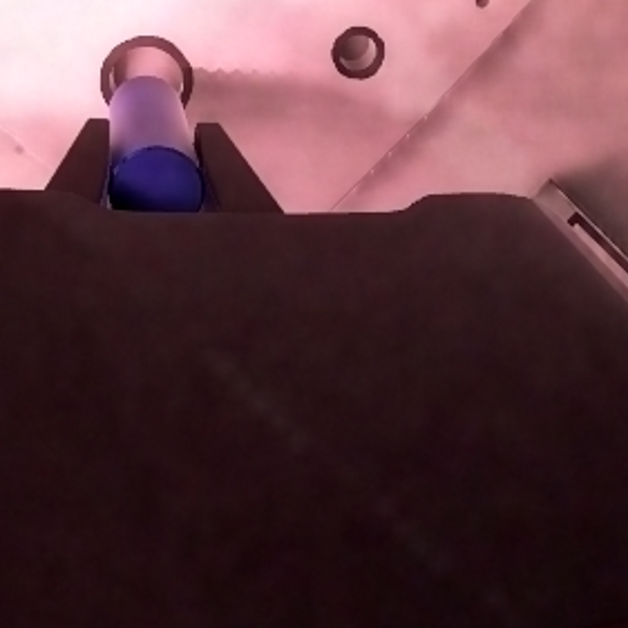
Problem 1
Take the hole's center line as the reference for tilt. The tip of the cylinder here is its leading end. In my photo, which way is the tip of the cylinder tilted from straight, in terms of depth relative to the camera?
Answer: Away from the camera

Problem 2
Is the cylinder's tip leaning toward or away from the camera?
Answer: It's leaning away from the camera.

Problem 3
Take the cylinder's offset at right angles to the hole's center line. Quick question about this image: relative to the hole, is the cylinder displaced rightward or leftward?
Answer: It's displaced rightward.

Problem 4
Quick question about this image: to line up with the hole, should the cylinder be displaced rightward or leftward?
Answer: It should be displaced leftward.

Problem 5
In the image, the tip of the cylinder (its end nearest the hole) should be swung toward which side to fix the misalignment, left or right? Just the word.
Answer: right

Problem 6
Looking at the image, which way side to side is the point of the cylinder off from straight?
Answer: Left

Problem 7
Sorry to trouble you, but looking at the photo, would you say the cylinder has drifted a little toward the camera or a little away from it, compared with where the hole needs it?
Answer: away

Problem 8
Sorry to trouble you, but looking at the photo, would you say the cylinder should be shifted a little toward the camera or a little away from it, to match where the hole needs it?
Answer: toward
